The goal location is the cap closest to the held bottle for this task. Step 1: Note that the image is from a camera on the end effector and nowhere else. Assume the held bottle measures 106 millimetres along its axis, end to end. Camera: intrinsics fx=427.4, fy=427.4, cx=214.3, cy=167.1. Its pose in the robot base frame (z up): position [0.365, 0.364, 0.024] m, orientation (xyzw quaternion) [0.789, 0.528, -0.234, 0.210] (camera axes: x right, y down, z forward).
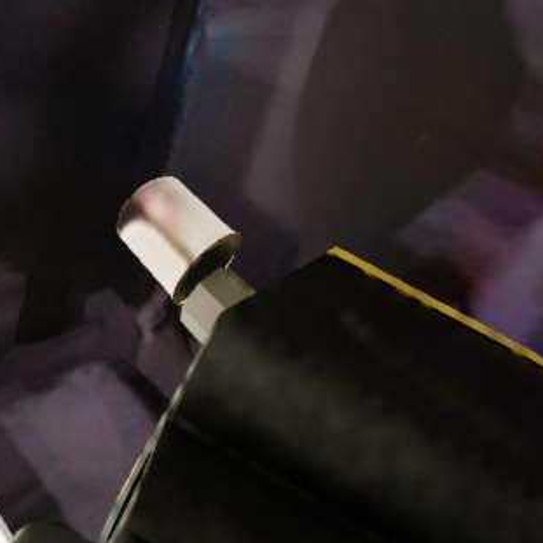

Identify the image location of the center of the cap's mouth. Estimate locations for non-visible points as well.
(208, 268)

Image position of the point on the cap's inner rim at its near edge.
(200, 258)

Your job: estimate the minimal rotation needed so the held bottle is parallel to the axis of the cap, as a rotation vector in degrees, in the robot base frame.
[-1, 2, -4]

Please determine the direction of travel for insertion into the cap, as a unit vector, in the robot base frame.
[-0.84, -0.55, 0.00]

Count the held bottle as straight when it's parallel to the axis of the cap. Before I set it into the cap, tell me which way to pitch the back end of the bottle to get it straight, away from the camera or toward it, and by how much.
Away from the camera by 5°

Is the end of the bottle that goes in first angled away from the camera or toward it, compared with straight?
away

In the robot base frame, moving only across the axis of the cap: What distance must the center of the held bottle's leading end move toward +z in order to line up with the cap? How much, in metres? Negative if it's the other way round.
-0.0018

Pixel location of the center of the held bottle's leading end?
(205, 293)

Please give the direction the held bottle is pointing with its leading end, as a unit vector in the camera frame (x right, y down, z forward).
[-0.68, -0.52, 0.51]

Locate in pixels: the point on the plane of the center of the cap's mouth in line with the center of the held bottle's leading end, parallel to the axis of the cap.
(196, 283)

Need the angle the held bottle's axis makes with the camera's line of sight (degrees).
69

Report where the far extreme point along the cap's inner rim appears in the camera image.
(215, 277)

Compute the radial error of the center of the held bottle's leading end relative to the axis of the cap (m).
0.0050
